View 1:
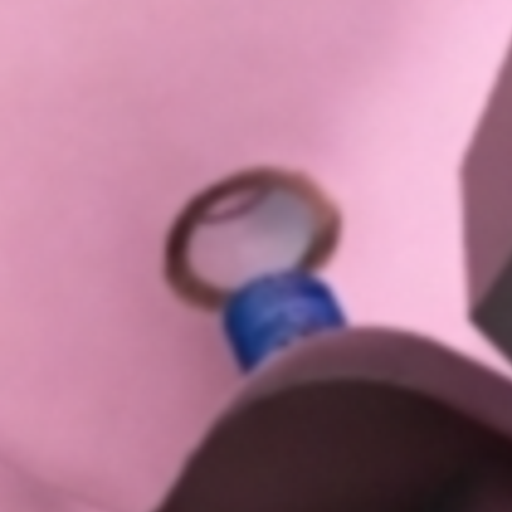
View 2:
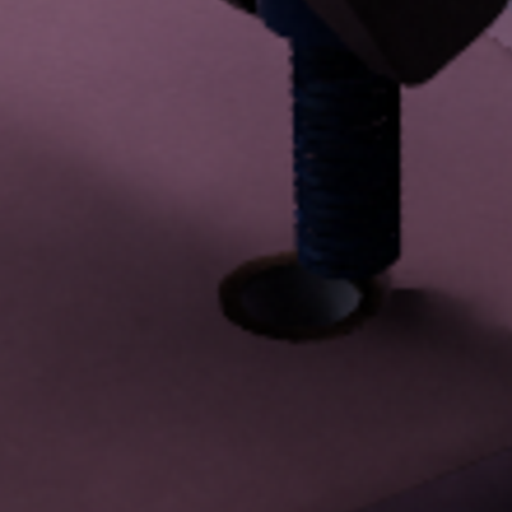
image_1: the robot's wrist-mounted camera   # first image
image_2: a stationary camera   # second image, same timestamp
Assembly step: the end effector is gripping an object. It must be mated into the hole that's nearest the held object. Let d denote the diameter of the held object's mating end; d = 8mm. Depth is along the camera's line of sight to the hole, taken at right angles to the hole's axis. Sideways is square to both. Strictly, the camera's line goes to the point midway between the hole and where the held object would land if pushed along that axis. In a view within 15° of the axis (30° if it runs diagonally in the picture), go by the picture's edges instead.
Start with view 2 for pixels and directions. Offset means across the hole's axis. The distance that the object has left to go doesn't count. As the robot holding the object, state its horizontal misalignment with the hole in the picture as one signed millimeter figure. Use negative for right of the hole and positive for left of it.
-3.7 mm
